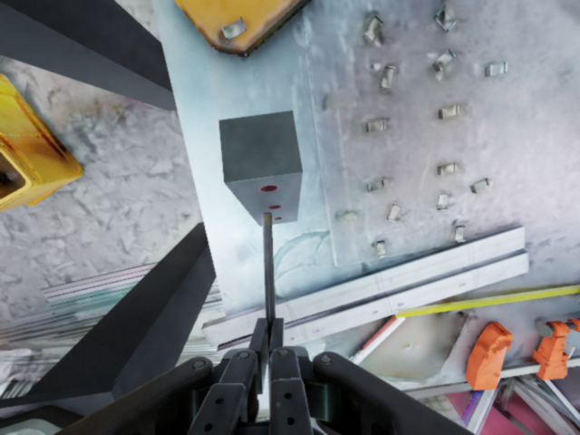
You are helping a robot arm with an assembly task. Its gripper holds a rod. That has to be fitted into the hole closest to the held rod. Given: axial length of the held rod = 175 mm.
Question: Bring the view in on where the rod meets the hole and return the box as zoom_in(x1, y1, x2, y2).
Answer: zoom_in(220, 170, 320, 270)
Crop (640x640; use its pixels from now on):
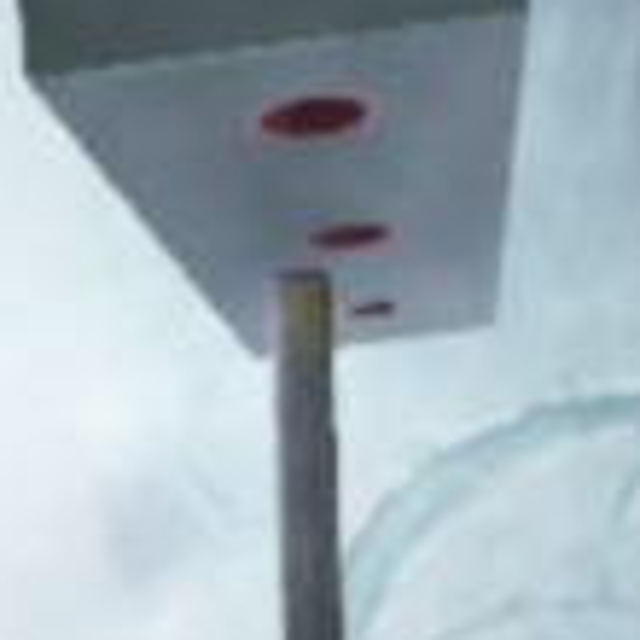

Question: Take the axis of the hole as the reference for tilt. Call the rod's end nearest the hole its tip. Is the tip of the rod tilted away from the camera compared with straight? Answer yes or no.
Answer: no

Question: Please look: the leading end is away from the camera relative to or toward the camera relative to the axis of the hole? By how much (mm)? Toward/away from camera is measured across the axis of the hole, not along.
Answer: toward, 1 mm

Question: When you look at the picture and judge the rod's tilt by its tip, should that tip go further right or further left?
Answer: The tip should go further left.

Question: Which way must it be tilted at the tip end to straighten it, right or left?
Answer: left
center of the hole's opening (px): x=349, y=236
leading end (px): x=299, y=270
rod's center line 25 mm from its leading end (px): x=309, y=526
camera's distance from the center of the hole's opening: 14.5 cm
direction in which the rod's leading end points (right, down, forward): [-0.03, -1.00, -0.03]
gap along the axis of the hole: 3 mm
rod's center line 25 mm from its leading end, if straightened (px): x=331, y=527
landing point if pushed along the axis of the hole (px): x=296, y=241
